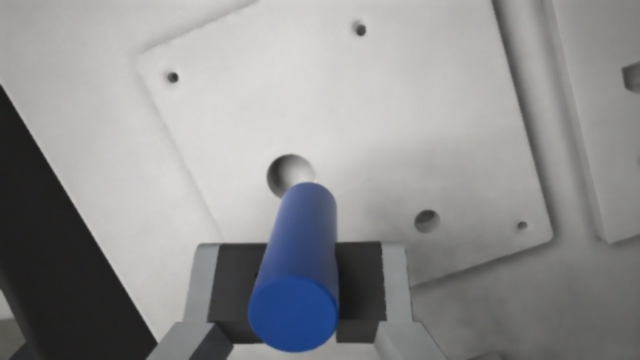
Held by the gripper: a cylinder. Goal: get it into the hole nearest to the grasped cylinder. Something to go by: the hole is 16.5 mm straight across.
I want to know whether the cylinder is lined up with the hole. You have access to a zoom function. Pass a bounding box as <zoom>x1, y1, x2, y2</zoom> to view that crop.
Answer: <zoom>230, 120, 450, 340</zoom>
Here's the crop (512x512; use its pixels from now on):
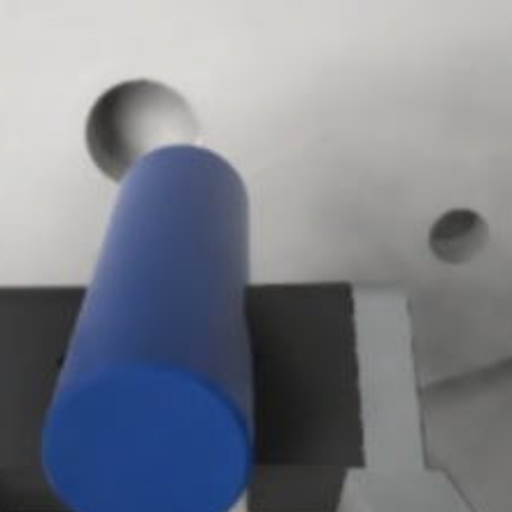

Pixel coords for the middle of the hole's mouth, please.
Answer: (143, 135)

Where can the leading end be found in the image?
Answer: (182, 206)

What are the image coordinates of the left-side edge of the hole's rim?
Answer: (86, 123)

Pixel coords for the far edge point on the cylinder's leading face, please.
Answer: (169, 264)

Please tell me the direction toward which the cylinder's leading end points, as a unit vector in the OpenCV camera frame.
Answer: [0.03, -0.31, 0.95]

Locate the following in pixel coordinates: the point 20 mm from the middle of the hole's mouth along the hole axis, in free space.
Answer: (129, 184)

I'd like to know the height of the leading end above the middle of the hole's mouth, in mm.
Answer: 30 mm

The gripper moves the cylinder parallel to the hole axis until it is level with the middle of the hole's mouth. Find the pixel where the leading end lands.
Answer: (193, 128)

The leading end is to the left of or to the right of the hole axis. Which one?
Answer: Right

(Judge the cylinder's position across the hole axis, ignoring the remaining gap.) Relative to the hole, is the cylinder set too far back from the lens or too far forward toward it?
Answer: Too far forward toward the lens, 3 mm.

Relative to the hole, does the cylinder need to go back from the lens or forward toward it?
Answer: Back from the lens, 3 mm.
